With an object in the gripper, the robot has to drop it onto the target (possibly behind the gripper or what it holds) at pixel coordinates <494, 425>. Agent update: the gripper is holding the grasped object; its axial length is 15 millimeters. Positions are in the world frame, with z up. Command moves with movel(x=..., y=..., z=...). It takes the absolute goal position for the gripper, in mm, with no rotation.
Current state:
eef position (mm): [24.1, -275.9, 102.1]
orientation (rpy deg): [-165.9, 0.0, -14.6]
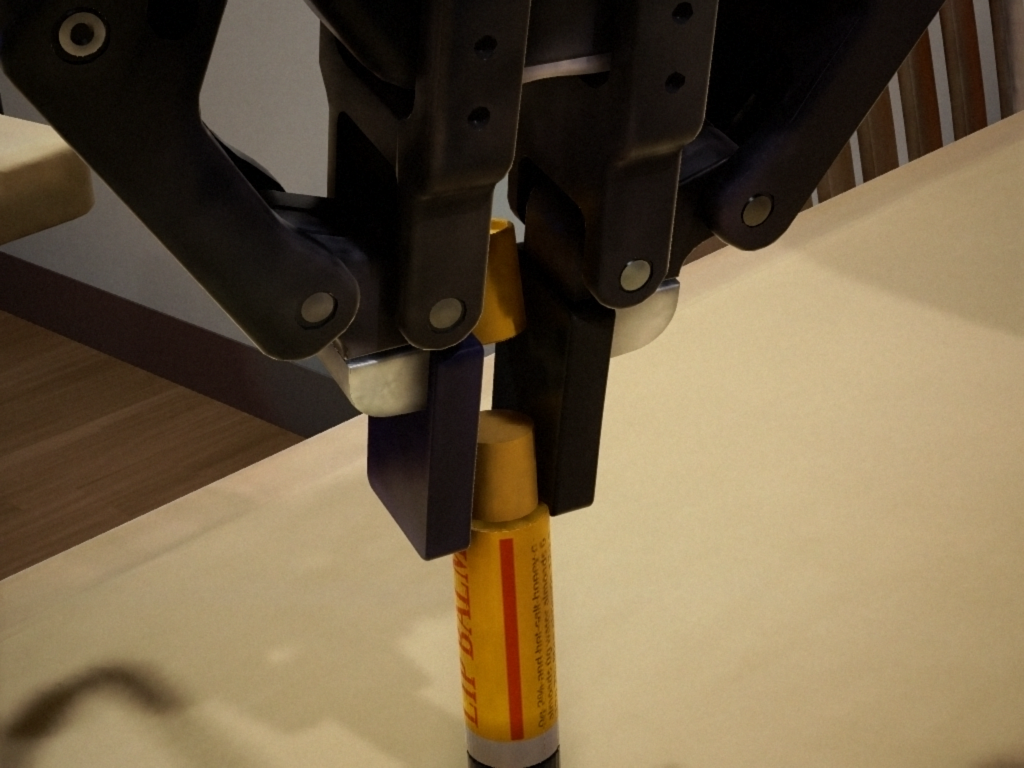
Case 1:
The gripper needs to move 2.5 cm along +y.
movel(x=24.1, y=-250.9, z=102.1)
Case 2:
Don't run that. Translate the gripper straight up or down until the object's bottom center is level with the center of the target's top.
movel(x=24.1, y=-275.9, z=88.5)
